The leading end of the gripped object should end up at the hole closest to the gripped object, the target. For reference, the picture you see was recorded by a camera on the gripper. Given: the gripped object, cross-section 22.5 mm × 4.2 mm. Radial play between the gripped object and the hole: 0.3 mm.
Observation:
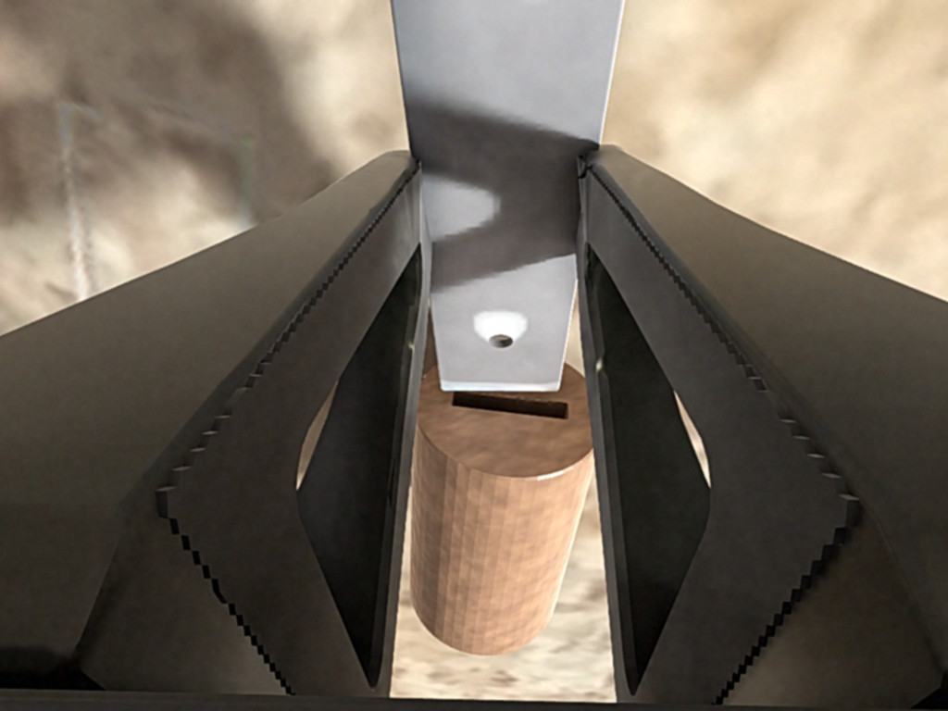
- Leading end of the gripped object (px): [499, 382]
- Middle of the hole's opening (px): [509, 404]
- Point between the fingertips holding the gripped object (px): [503, 188]
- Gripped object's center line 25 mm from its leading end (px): [501, 305]
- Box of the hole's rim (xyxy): [450, 389, 568, 419]
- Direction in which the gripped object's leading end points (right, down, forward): [0.02, 0.53, 0.85]
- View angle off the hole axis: 46.4 degrees
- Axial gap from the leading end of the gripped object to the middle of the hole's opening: 5.5 mm
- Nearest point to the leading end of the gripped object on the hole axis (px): [513, 383]
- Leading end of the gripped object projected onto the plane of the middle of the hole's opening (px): [497, 402]
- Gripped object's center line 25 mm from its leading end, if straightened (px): [514, 273]
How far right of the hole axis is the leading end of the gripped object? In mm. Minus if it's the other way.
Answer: -2.6
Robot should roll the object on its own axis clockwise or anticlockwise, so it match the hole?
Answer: clockwise
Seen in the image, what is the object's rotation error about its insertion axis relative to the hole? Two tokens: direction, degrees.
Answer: anticlockwise 4.8
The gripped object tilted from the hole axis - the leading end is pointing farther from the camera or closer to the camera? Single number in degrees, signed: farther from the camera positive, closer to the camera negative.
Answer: +18.6
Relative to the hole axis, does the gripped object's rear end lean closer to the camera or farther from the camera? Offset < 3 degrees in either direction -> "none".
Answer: Closer
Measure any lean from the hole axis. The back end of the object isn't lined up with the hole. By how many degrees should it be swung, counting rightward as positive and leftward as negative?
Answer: +2.9°
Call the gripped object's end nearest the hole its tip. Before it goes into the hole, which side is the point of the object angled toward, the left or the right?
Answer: It's angled toward the right.
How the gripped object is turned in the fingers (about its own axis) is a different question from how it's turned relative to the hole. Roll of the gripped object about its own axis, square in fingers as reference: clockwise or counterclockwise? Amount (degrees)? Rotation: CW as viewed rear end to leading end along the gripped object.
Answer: 0.3 degrees counterclockwise
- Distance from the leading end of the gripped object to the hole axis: 2.6 mm
